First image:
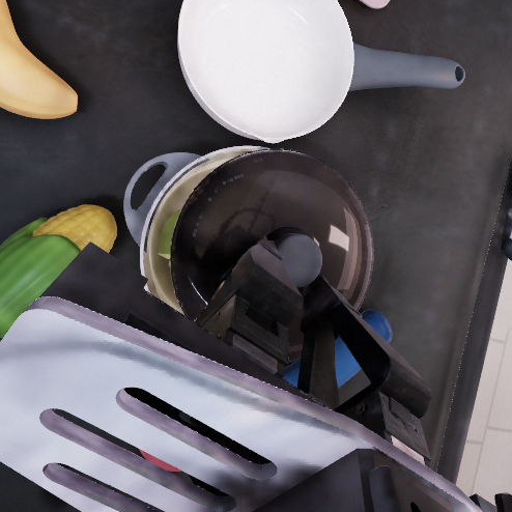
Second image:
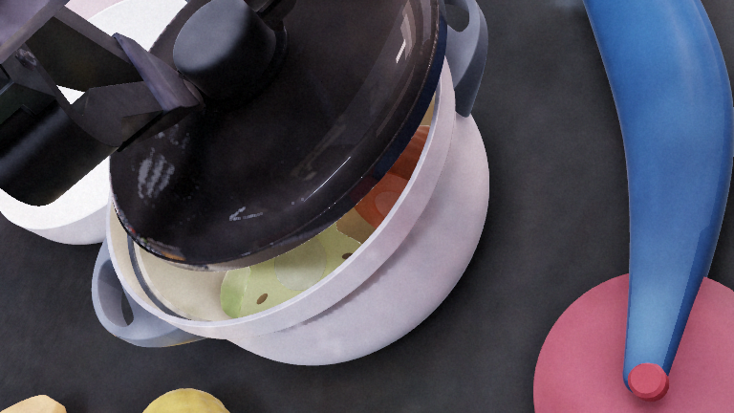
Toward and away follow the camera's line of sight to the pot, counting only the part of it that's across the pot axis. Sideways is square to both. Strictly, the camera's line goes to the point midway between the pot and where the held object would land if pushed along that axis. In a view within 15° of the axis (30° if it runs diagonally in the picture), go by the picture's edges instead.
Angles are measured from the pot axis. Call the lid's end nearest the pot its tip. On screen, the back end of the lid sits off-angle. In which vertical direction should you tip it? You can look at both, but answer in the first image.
Down
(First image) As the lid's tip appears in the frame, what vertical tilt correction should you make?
Tip tilted up
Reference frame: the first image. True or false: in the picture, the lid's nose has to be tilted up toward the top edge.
True
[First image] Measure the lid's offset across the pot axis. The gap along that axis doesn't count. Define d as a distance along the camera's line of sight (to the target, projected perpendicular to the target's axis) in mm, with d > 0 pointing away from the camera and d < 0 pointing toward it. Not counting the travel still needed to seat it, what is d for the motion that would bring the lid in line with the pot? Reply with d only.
-12.3
